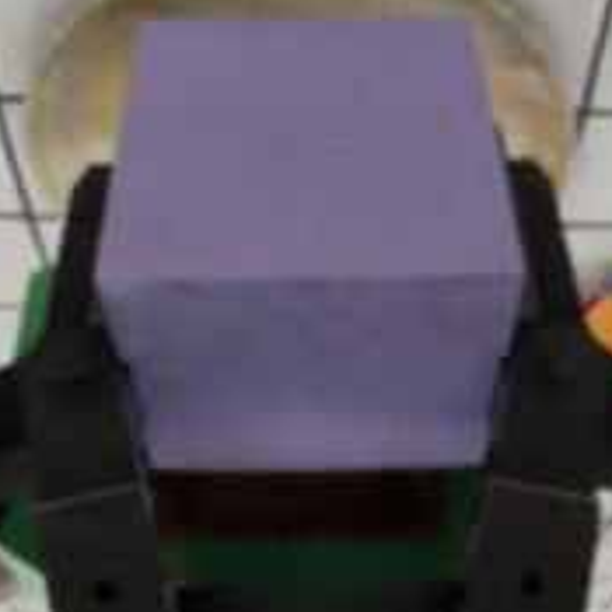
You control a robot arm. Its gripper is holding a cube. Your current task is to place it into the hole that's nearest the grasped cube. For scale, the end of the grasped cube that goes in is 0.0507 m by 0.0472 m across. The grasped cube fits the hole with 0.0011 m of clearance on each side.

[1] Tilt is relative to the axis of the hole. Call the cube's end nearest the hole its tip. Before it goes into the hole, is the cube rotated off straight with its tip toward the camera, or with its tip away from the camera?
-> It's rotated with its tip toward the camera.

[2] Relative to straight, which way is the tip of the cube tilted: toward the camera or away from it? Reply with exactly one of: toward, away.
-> toward

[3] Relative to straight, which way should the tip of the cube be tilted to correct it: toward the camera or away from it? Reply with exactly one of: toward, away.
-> away

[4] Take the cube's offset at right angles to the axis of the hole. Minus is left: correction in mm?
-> -8 mm

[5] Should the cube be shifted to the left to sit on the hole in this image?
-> Yes

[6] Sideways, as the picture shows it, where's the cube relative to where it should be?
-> Too far right

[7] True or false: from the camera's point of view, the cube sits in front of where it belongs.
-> False

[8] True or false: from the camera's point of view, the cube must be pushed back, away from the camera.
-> False
